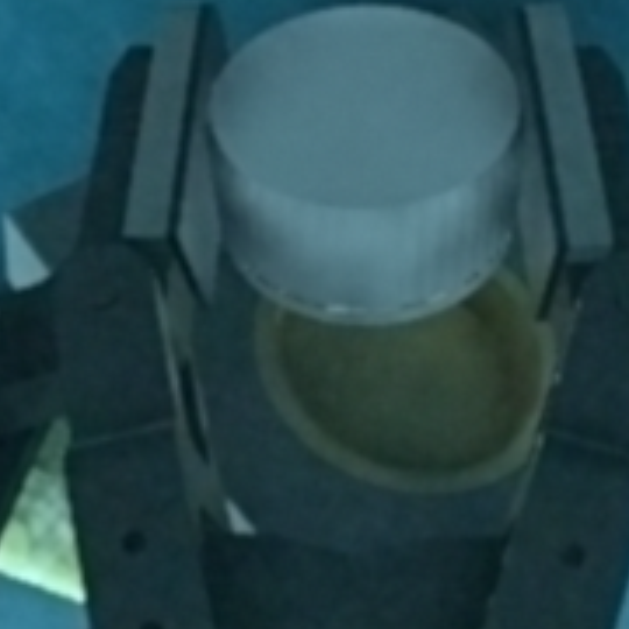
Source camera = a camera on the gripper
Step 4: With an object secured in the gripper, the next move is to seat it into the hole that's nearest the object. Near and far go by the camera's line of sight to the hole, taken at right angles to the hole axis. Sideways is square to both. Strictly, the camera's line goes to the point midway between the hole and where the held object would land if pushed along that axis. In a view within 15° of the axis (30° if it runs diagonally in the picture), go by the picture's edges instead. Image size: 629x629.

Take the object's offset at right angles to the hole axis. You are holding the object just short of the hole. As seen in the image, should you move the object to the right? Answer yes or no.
Yes
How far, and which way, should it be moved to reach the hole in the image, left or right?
14.8 mm right
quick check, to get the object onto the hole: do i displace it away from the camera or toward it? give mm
away from the camera, 6.0 mm
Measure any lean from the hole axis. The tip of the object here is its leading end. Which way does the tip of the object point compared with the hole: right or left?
Right
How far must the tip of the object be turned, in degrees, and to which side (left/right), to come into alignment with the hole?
14.5 degrees, left
